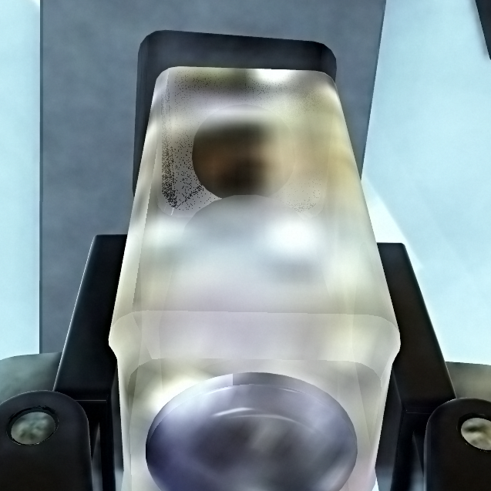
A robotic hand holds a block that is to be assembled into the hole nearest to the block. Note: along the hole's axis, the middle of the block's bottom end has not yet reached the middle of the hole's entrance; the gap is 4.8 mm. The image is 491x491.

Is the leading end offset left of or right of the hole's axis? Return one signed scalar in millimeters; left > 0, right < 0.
-2.4
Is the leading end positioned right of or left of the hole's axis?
Right
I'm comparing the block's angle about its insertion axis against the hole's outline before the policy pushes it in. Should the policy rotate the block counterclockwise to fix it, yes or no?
No.
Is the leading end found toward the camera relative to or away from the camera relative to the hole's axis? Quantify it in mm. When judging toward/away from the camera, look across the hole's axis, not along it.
1.9 mm away
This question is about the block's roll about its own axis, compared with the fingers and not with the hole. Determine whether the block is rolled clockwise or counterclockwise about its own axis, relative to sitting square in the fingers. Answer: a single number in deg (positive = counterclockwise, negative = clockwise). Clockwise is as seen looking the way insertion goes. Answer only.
-1
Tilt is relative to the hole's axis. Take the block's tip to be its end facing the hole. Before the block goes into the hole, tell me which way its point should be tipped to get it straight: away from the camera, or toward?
Away
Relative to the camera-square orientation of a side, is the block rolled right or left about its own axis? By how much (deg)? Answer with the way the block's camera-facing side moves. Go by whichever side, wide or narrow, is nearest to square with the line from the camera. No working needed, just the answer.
4 degrees right
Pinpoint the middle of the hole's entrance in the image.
(232, 129)
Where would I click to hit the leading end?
(243, 145)
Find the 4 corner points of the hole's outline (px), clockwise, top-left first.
(139, 27), (339, 43), (317, 223), (131, 210)
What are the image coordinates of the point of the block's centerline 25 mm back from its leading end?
(245, 213)
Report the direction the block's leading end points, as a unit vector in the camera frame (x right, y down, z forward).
[-0.02, -0.47, 0.88]
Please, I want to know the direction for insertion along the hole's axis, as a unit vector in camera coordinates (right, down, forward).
[-0.02, -0.32, 0.95]
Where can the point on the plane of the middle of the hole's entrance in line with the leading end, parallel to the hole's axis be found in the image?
(242, 137)
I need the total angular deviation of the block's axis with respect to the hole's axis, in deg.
10
